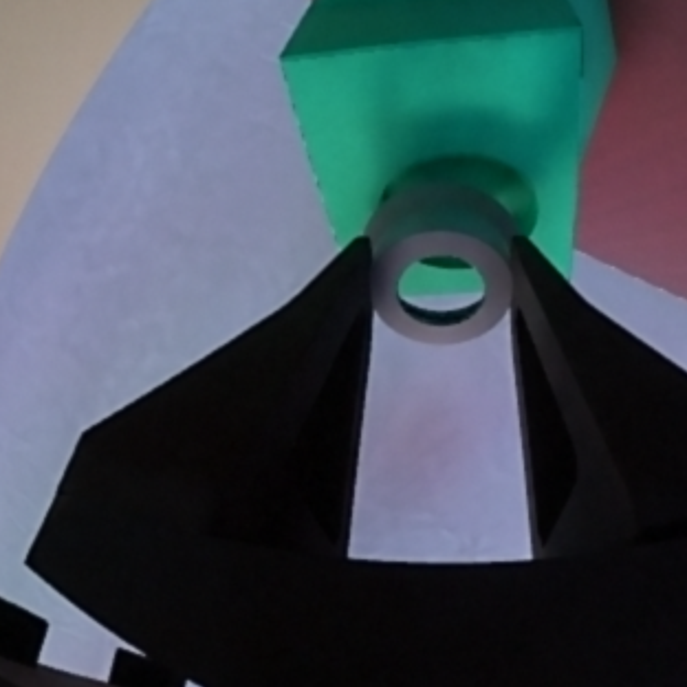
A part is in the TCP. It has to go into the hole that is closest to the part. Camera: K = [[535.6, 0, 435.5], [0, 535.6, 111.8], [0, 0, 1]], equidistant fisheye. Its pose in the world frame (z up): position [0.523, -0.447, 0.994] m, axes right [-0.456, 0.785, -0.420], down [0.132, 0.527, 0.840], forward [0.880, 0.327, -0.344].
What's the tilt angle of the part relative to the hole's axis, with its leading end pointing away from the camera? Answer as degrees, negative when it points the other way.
15
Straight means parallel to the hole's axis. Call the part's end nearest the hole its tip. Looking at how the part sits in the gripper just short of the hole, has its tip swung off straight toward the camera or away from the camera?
Its tip has swung 15° away from the camera.
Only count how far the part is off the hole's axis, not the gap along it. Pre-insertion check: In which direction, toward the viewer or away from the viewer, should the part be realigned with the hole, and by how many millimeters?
Toward the viewer, 4.6 mm
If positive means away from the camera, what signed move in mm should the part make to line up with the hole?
-4.6 mm
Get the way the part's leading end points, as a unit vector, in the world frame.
[0.79, 0.16, -0.59]
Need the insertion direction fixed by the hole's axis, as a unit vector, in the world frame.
[0.66, 0.00, -0.75]
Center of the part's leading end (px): (441, 254)
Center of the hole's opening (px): (458, 217)
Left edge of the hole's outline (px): (377, 217)
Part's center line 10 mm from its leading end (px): (441, 278)
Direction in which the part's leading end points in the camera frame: [0.02, -0.31, 0.95]
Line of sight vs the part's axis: 33 degrees
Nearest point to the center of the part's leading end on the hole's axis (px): (458, 240)
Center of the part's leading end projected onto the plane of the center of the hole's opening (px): (441, 230)
